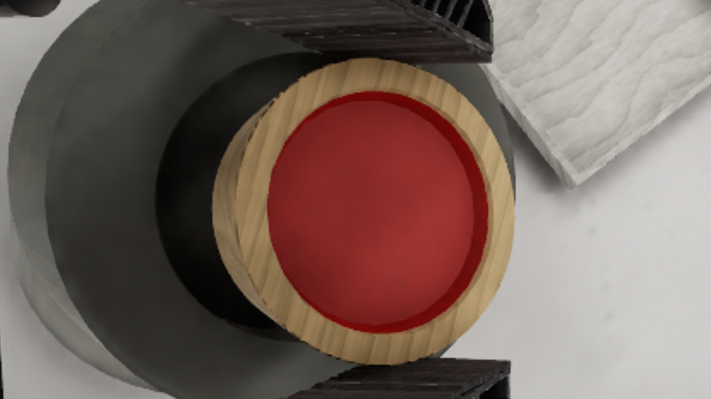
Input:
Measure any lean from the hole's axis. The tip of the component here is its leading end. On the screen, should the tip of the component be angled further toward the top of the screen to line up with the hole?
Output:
Yes
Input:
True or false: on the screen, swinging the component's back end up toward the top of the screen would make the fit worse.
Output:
True
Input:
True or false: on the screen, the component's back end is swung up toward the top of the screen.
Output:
True
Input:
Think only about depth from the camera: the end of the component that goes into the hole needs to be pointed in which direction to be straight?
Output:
Away from the camera
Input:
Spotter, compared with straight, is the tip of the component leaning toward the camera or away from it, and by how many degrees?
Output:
Toward the camera, 2°
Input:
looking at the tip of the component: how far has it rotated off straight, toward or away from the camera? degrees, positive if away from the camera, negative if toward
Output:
-2°
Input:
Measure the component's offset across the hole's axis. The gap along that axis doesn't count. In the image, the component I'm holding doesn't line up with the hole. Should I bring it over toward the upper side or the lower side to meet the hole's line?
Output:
upper
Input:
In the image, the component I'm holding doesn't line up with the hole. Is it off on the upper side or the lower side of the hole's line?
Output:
lower
